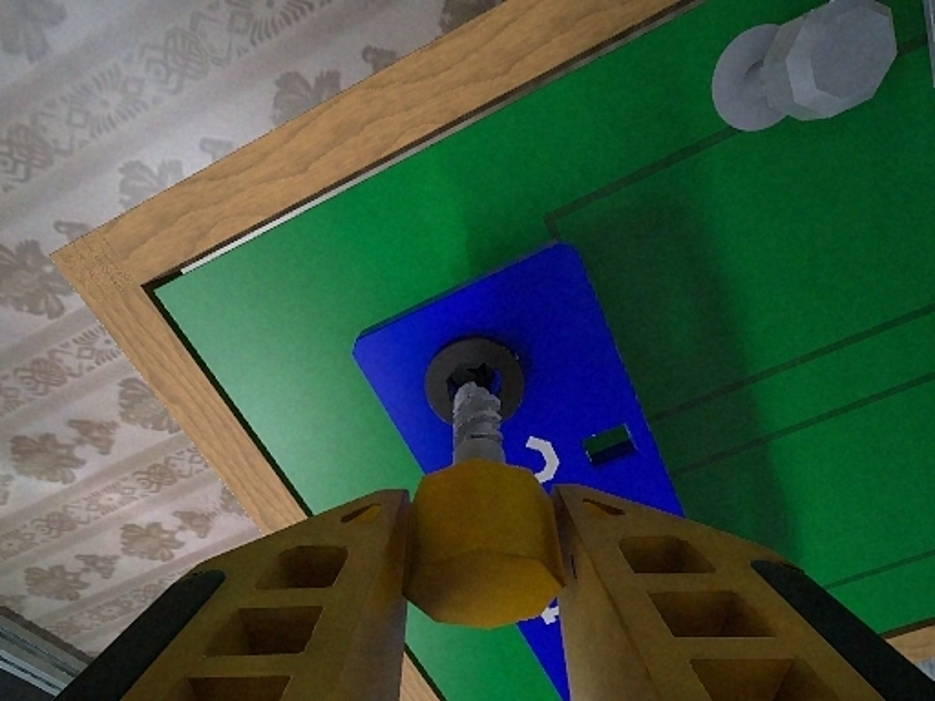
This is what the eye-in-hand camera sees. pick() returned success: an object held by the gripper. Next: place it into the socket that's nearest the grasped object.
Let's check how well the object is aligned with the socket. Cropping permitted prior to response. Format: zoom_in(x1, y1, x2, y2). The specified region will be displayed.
zoom_in(330, 220, 590, 480)
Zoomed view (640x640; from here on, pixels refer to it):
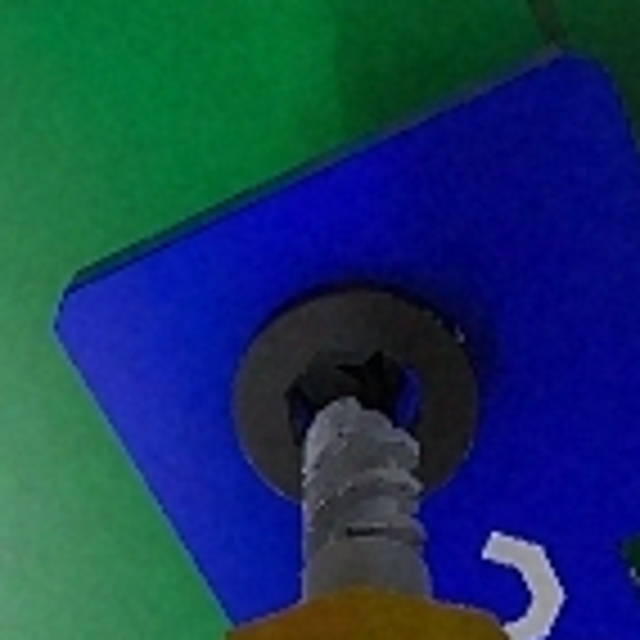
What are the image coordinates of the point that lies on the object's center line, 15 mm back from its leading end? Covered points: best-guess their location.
[364, 556]
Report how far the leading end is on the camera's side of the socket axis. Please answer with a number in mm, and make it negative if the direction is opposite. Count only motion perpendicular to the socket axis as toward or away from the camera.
0.4
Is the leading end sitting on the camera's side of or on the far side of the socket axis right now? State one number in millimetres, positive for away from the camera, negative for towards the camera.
-0.4
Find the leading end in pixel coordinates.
[360, 431]
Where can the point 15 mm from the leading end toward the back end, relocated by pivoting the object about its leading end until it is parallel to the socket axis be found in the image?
[363, 513]
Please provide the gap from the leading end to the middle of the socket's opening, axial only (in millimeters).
5.6
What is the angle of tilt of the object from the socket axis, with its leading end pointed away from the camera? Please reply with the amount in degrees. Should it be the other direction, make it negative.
-17
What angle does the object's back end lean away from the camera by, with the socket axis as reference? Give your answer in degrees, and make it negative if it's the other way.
17
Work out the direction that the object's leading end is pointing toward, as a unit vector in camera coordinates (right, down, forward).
[-0.01, -0.62, 0.79]
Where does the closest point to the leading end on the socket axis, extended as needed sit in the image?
[357, 435]
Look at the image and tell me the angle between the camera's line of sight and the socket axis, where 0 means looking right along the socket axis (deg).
25
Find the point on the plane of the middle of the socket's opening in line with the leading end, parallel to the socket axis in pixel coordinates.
[358, 405]
